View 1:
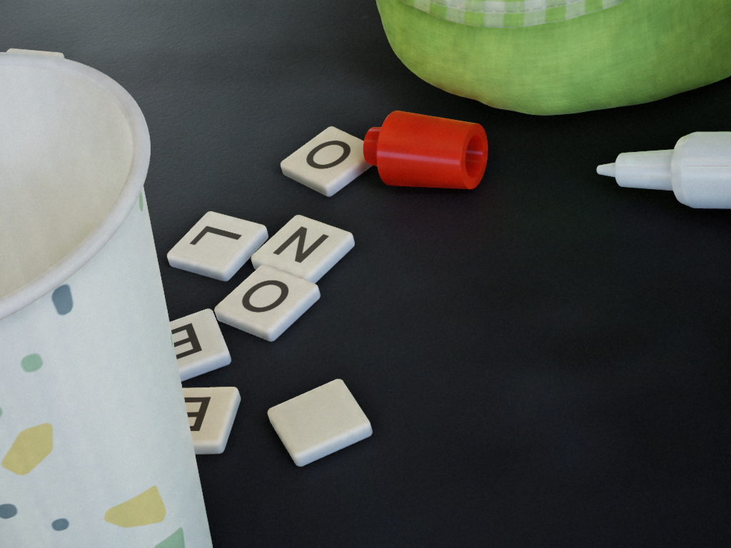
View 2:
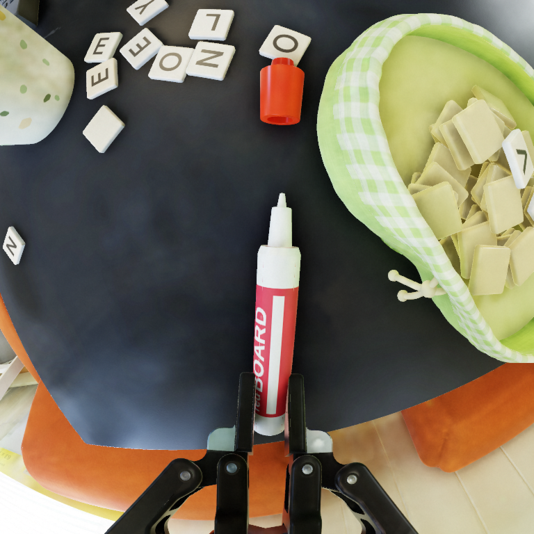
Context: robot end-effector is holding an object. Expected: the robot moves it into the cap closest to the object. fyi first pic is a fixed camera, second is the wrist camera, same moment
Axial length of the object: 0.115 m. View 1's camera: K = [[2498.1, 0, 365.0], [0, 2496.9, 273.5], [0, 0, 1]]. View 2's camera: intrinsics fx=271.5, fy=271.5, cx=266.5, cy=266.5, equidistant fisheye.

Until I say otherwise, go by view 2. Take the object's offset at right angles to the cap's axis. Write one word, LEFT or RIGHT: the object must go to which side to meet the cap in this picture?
LEFT
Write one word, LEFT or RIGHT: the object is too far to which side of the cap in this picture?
RIGHT
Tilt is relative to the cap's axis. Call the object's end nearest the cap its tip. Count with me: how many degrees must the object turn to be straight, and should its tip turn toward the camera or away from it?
7 degrees, toward the camera.
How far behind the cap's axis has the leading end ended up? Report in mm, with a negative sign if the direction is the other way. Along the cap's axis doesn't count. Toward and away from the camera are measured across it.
2
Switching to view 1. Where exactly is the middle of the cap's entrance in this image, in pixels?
x=474, y=156
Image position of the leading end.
x=597, y=169
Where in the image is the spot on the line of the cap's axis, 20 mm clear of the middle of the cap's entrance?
x=550, y=164
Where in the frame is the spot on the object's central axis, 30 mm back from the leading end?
x=715, y=170
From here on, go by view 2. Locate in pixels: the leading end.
x=282, y=193
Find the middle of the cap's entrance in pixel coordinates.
x=280, y=120
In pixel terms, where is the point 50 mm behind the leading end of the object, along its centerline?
x=276, y=310
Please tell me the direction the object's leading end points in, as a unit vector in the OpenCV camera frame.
[0.05, -0.99, -0.14]
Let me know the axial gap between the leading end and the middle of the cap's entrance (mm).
31 mm
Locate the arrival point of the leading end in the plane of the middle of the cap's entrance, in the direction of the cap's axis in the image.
x=285, y=121
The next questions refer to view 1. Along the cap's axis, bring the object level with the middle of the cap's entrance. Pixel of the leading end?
x=480, y=157
